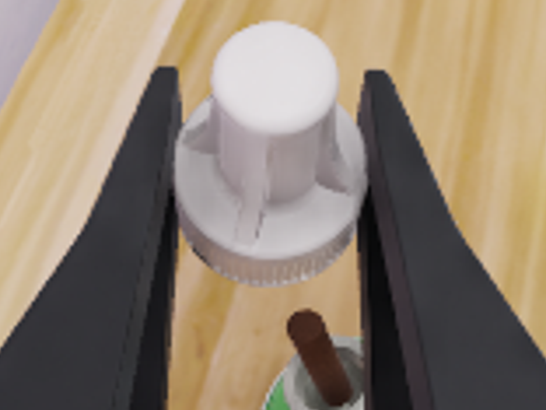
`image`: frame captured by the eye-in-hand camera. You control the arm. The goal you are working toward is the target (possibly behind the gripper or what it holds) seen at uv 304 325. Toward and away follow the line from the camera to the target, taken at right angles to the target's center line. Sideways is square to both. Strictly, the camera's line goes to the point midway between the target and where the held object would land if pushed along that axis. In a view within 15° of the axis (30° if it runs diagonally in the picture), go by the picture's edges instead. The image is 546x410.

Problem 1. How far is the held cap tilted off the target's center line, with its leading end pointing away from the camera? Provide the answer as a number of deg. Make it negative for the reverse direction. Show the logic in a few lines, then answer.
Leading end at (268, 197)
30 mm back along its center line: (273, 113)
If it were straight, that would be at (212, 72)
The difference has a component of 52.1 px nearer to the camera
At about 5.57 px/mm, that's 52.1 / 5.57 = 9.4 mm
Its top leans asin(9.4 / 30) = 18° that way, so its leading end points further from the camera
Answer: 18
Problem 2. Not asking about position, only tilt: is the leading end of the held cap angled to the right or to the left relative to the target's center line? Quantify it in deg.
9° left
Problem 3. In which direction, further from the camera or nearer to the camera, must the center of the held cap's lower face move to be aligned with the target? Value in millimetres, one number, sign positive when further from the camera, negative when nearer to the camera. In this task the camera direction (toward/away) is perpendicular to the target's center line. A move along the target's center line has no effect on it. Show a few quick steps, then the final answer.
Leading end at (268, 197), target at (304, 325)
Gap along the axis ≈ 36.2 mm
Pushed straight on, it lands at (315, 302)
Its miss has a component of 15.5 px further from the camera
Scale that way ≈ 4.62 px/mm
Offset = 15.5 / 4.62 = 3.4 mm
Answer: -3.4
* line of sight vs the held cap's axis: 21°
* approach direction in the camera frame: [0.25, 0.59, 0.77]
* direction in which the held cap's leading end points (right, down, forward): [-0.01, 0.40, 0.92]
